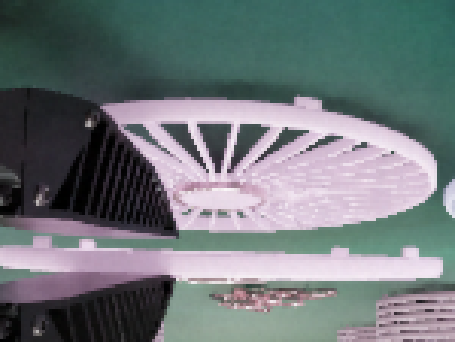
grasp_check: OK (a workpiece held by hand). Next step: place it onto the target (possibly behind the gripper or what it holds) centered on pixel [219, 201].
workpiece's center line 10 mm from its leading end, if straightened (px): [219, 274]
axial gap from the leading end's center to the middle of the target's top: 14 mm
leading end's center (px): [220, 243]
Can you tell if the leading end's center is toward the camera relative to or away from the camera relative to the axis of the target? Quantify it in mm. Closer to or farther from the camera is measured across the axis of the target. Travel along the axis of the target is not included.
Hard to tell from this view: probably between 18 mm toward and 0 mm. A closer look or another angle would help.
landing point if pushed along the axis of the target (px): [221, 199]
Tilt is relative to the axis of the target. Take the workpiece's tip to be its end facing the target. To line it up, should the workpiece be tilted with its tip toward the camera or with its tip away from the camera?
Tilt it 10° with its tip away from the camera.
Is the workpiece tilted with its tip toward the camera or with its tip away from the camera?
It's tilted 10° with its tip toward the camera.
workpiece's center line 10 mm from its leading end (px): [219, 274]
